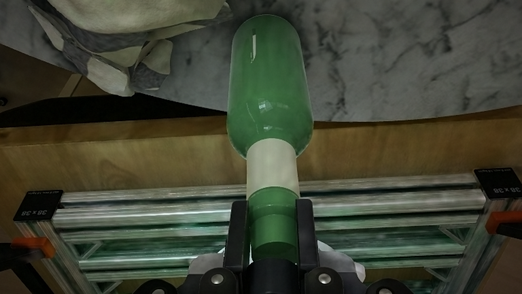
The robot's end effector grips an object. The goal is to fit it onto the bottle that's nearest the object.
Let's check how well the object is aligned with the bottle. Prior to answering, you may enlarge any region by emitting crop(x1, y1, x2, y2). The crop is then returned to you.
crop(240, 194, 340, 294)
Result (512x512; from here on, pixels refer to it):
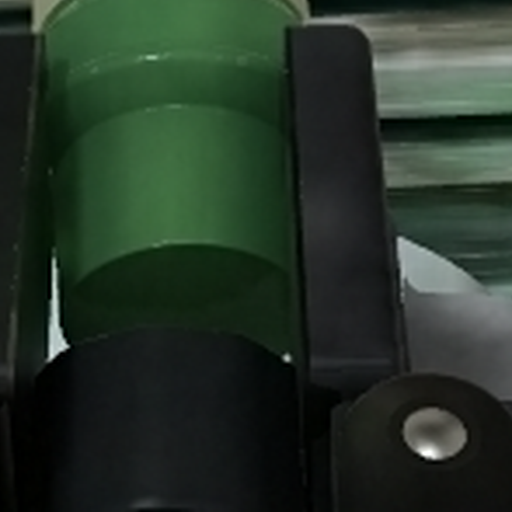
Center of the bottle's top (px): (185, 319)
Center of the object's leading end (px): (169, 409)
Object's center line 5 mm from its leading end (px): (170, 467)
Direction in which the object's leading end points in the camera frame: [0.01, -0.64, 0.77]
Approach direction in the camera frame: [-0.02, -0.67, 0.74]
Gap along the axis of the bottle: 7.9 mm
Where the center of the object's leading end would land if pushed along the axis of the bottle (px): (165, 320)
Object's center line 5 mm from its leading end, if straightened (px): (171, 469)
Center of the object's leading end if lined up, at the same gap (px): (189, 408)
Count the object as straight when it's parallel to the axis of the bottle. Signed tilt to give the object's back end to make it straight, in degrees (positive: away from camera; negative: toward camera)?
+2°
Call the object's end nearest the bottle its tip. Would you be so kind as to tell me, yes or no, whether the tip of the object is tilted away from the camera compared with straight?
Yes
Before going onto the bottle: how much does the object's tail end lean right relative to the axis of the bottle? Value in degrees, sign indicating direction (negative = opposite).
-1
